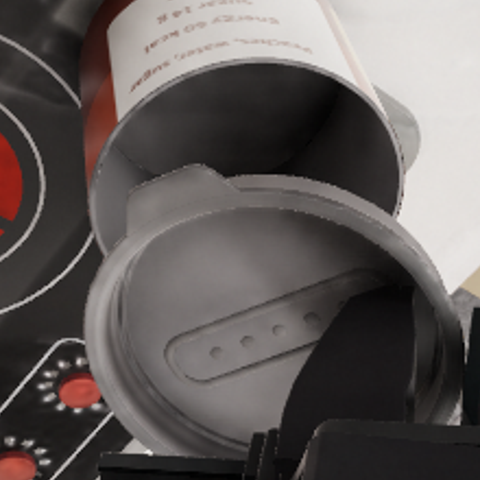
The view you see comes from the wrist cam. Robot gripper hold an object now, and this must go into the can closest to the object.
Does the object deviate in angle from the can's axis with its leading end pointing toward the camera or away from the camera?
away
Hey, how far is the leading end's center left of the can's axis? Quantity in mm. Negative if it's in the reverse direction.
0.8
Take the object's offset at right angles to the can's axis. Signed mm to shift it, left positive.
-0.8 mm
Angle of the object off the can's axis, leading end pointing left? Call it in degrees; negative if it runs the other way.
-17
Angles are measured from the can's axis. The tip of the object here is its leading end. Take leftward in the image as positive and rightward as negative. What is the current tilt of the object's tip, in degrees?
-17°
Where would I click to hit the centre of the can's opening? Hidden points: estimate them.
[251, 201]
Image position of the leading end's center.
[281, 325]
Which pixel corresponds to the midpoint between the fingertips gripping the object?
[439, 336]
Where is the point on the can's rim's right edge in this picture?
[398, 161]
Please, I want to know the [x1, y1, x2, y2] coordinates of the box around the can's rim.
[93, 62, 398, 318]
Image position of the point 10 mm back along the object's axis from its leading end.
[272, 359]
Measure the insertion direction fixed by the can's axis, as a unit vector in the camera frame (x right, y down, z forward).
[-0.23, -0.64, 0.74]
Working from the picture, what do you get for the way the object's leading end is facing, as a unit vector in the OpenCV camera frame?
[0.09, -0.56, 0.82]
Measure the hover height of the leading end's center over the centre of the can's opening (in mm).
39.6 mm
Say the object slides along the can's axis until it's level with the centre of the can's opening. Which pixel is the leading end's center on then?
[246, 199]
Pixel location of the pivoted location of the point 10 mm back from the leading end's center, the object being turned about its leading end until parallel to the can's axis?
[291, 363]
